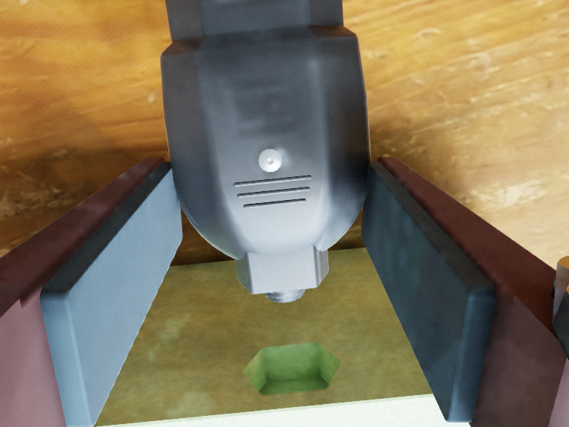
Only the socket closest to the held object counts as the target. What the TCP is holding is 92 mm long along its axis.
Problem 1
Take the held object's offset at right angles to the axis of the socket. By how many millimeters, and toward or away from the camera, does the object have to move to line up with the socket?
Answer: 2.3 mm away from the camera.
